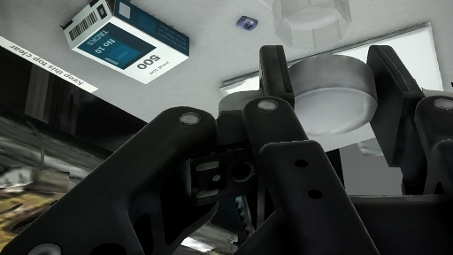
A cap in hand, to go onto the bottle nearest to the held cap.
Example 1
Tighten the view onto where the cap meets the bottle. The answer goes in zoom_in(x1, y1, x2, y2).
zoom_in(210, 0, 400, 190)
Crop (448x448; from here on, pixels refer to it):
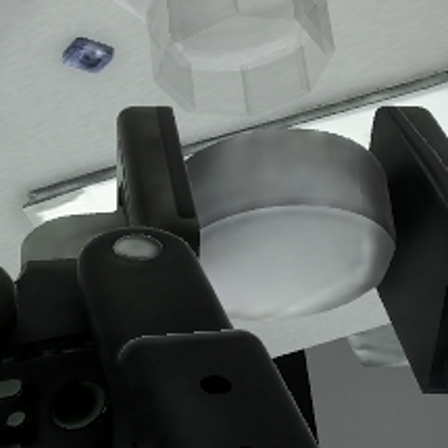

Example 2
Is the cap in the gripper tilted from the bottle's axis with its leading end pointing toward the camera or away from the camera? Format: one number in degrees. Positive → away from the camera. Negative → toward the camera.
2

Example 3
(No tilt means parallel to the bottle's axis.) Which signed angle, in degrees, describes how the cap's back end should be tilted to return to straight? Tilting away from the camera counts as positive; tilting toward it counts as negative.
+2°

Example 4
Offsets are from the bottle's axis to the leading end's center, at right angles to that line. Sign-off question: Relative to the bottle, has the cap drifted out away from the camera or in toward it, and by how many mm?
Out away from the camera, 5.9 mm

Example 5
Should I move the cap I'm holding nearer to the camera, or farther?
I should move it nearer.

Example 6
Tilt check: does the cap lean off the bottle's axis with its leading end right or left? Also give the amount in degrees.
Right, 1 degree

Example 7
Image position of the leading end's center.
(271, 191)

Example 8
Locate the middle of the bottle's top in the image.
(243, 66)

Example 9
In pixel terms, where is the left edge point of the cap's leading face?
(160, 206)

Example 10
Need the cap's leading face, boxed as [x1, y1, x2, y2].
[159, 123, 385, 250]

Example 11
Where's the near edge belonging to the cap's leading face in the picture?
(263, 125)

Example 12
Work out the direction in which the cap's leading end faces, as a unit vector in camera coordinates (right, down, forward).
[0.00, -0.87, 0.49]

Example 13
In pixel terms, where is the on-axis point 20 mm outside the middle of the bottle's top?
(259, 192)

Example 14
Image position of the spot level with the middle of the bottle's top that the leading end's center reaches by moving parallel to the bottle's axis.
(257, 89)
